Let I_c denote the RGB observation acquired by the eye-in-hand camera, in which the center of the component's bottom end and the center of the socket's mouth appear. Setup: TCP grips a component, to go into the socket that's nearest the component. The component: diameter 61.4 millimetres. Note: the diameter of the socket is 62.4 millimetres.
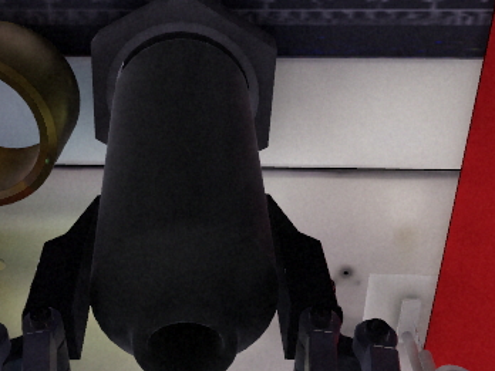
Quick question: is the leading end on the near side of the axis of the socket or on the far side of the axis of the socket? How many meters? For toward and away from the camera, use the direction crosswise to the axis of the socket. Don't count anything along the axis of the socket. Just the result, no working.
Far side, 0.0004 m
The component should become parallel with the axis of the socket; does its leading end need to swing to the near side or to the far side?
Far side
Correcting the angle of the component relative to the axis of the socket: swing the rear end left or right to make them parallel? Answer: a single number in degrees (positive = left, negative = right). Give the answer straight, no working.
5
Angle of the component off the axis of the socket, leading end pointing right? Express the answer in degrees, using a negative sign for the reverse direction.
-5
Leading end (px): (181, 100)
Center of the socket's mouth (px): (181, 97)
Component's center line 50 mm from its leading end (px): (182, 157)
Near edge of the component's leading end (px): (193, 38)
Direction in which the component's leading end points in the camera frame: [-0.01, -0.50, 0.87]
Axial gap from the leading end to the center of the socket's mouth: 0.0035 m
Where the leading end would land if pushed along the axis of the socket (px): (182, 97)
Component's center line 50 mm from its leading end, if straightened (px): (172, 150)
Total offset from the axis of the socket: 0.0005 m
